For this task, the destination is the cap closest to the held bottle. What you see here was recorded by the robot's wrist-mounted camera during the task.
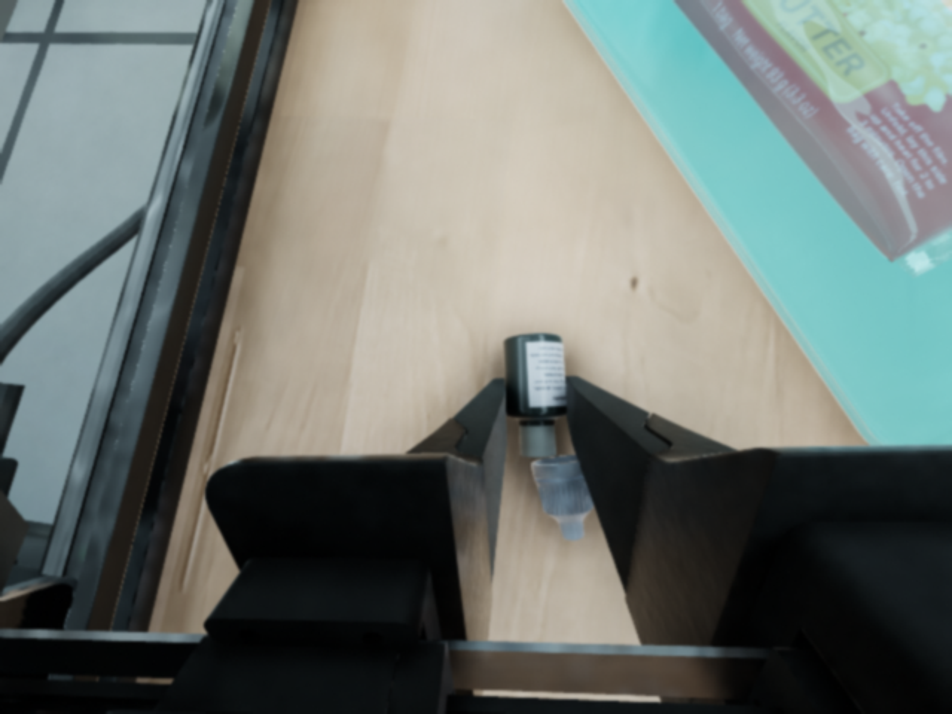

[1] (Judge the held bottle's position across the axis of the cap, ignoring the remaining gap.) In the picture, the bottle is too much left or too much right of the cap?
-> Too much left

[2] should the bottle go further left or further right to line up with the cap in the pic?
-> further right

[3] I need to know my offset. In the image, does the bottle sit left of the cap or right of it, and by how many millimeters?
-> Left of it, 6.0 mm

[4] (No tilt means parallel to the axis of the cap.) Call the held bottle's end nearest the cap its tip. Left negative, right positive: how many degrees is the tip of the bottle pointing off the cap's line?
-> -7°

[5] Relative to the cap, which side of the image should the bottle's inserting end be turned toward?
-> Right

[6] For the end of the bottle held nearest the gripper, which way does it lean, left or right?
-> right
